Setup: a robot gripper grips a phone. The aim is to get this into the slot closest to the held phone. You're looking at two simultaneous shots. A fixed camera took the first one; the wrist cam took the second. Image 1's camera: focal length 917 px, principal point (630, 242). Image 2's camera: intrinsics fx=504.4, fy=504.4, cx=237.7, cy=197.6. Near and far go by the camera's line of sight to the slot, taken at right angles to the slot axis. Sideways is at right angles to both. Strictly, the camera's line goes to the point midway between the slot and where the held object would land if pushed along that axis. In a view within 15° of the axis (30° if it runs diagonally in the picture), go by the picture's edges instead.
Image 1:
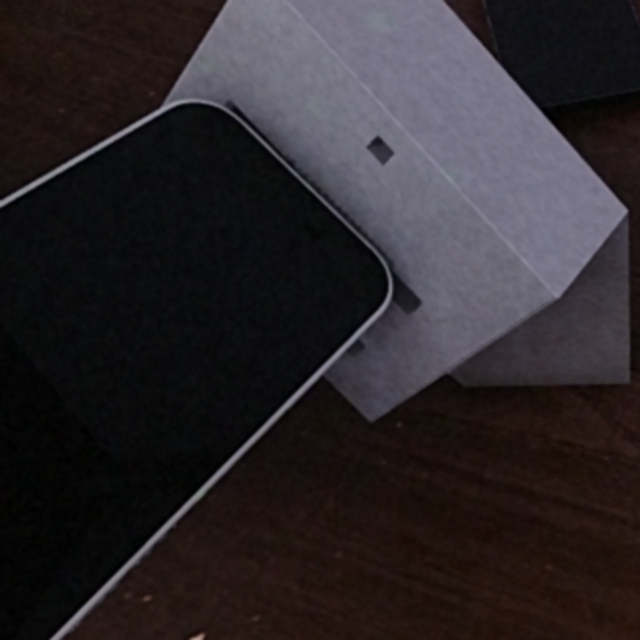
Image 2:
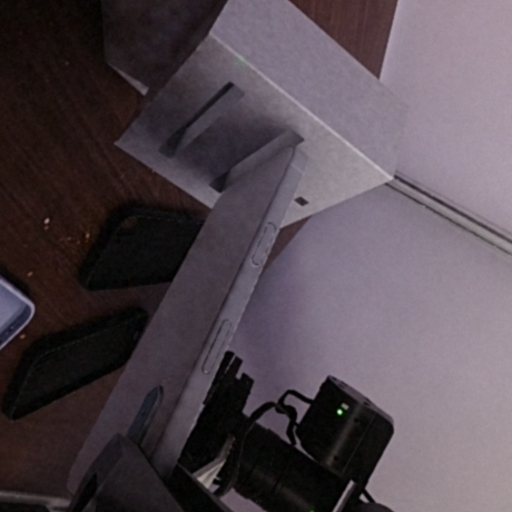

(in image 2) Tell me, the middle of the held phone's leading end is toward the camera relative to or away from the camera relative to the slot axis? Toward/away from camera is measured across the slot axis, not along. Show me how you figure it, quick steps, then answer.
Image 2: leading end at (263, 171), slot at (250, 164)
Image 1: leading end at (306, 192), slot at (322, 211)
Let g be the gap along the axis, d the offset away from image 2's camera, and s the offset to the right in image 2
s ≈ 6.5 mm
In image 2 it looks 0.3 mm out along the axis: 0.81 g + 0.58 d - 0.01 s = 0.3
In image 1 it looks -6.2 mm across the axis (down is positive): 0.88 d - 0.47 s = -6.2
Solving: g = 3.0 mm, d = -3.6 mm
Answer: toward
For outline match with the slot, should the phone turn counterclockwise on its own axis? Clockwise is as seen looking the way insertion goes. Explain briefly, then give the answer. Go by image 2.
Across its leading end, its midline runs from (257, 166) to (269, 175)
Matched to the slot, that would run from (257, 166) to (269, 176)
So it's rolled about 2° counterclockwise
Answer: no
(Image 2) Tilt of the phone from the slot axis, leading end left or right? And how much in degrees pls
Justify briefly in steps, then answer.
Leading end at (263, 171)
50 mm back along its center line: (219, 258)
If it were straight, that would be at (226, 262)
The difference has a component of 7.8 px left
At about 2.41 px/mm, that's 7.8 / 2.41 = 3.2 mm
Its rear end leans asin(3.2 / 50) = 4° that way, so its leading end points right
Answer: right, 4 degrees
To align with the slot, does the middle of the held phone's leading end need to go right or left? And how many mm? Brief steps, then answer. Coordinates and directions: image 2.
Leading end at (263, 171), slot at (250, 164)
Gap along the axis ≈ 3.0 mm
Pushed straight in, it lands at (265, 166)
Its miss has a component of 13.8 px right
Scale that way ≈ 2.11 px/mm
Offset = 13.8 / 2.11 = 6.5 mm
Answer: left, 6.5 mm
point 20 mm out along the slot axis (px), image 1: (270, 250)
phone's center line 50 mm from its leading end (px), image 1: (155, 308)
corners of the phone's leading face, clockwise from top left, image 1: (227, 101), (393, 264), (381, 276), (217, 117)
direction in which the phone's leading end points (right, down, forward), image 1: [0.41, -0.55, 0.72]
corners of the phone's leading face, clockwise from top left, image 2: (227, 186), (293, 141), (306, 152), (239, 195)
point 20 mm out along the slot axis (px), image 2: (236, 197)
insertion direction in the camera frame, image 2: [0.33, -0.78, 0.52]
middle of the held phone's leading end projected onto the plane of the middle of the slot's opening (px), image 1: (314, 186)
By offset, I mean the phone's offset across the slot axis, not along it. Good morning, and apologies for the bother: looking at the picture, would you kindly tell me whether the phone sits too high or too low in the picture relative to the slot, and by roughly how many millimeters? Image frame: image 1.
Too high, by 6.3 mm
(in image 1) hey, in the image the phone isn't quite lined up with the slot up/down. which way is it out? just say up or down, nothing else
up
